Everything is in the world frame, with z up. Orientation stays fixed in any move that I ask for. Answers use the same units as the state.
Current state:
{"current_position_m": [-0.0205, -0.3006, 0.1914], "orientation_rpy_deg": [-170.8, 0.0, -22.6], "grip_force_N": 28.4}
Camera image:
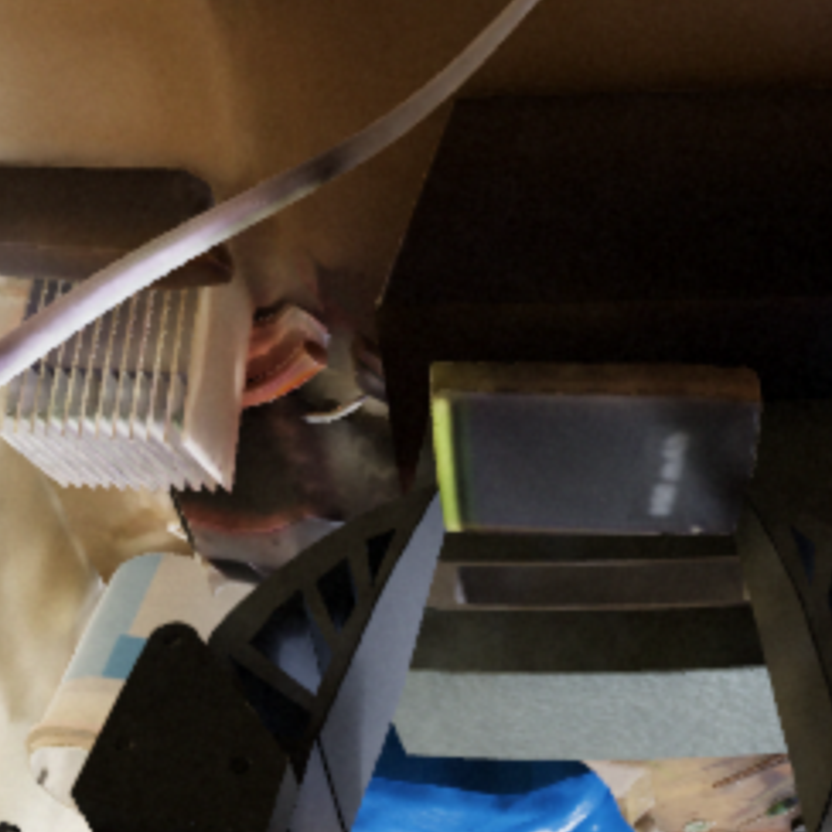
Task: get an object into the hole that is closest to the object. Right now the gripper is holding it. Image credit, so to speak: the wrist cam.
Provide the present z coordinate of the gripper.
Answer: 0.1914

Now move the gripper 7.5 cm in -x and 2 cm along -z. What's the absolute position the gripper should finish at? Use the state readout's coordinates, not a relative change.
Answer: [-0.0955, -0.3006, 0.1714]
